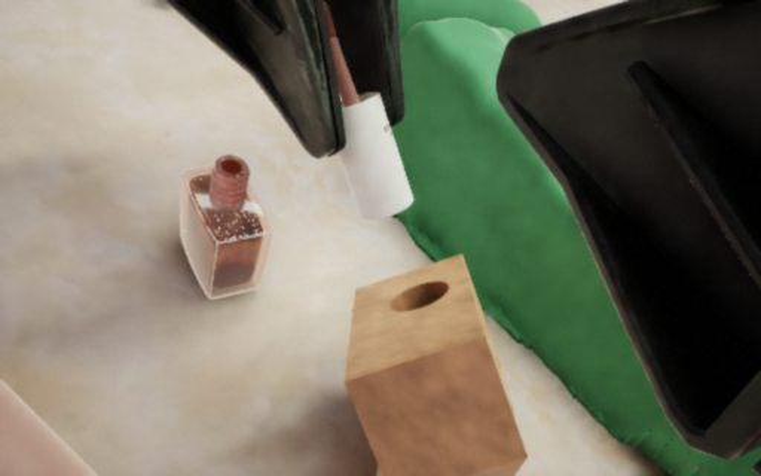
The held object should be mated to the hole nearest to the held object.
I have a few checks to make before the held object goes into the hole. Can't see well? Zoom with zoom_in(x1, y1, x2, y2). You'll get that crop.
zoom_in(180, 0, 580, 400)
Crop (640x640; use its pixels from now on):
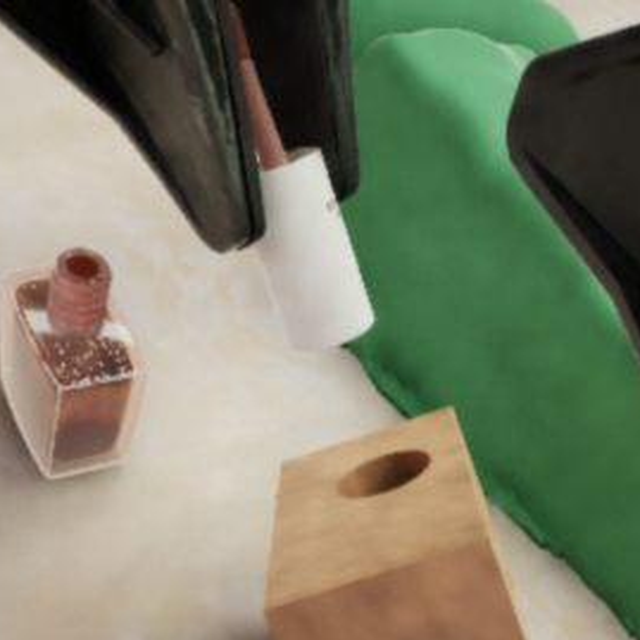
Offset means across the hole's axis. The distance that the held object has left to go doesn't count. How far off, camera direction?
5.2 mm too far from the camera.
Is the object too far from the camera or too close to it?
Too far from the camera, by 5.2 mm.
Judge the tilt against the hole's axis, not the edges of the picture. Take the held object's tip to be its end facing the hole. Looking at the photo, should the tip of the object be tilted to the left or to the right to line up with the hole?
To the right.
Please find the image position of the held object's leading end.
[332, 335]
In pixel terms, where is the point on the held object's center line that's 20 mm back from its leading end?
[295, 226]
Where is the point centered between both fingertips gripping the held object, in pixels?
[305, 193]
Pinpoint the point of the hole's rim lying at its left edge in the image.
[335, 491]
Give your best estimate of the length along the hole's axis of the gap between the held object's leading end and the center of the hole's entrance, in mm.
24.8
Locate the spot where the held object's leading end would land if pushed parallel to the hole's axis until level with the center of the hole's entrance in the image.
[380, 463]
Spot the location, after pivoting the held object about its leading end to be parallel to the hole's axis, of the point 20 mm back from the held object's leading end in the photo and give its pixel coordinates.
[291, 226]
